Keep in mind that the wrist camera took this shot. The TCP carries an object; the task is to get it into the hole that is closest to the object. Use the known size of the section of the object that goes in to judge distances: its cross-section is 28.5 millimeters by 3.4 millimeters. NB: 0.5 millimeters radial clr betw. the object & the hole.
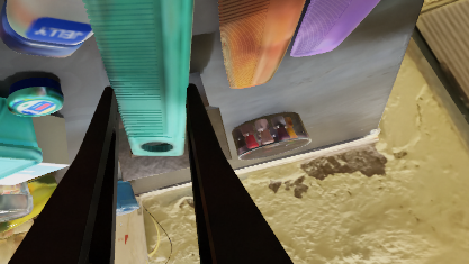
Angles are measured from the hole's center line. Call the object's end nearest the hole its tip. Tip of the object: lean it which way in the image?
Left
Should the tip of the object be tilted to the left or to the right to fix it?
The tip should be tilted to the left.
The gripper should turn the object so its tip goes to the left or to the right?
So the tip goes to the left.
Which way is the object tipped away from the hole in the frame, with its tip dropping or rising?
dropping
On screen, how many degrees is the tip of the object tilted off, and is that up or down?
26°, down
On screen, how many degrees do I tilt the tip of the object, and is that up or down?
26°, up
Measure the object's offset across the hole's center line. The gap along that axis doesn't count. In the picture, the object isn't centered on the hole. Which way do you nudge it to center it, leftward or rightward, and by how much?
Leftward, 2.7 mm
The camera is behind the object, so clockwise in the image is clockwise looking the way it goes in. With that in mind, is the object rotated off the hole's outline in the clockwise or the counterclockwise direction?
It's rotated off in the clockwise direction.
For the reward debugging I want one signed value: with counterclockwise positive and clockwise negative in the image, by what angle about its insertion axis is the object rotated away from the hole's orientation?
-12°
